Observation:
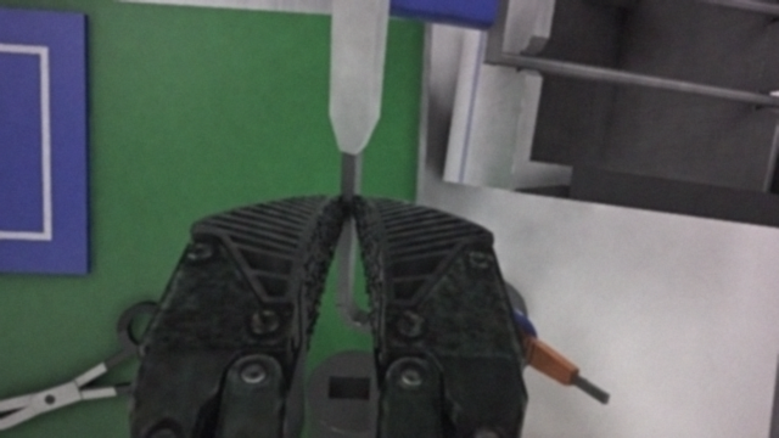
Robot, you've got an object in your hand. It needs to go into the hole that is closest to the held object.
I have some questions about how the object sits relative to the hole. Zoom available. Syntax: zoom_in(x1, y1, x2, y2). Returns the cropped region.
zoom_in(200, 228, 410, 438)
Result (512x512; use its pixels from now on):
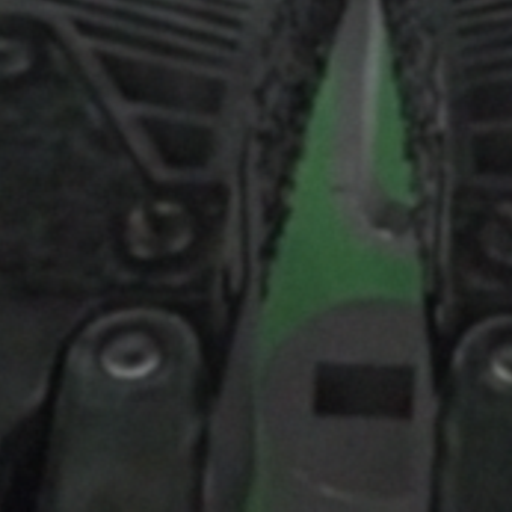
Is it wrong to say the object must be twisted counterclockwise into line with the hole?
No
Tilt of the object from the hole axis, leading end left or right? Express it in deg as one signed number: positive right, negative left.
0
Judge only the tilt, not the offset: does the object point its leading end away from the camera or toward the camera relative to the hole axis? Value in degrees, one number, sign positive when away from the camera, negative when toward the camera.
0
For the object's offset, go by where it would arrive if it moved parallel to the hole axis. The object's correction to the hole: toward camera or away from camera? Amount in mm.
Toward camera, 4 mm.
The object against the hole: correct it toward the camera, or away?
toward the camera
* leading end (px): (391, 236)
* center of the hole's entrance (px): (379, 390)
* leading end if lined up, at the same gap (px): (392, 255)
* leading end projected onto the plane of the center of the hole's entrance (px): (379, 371)
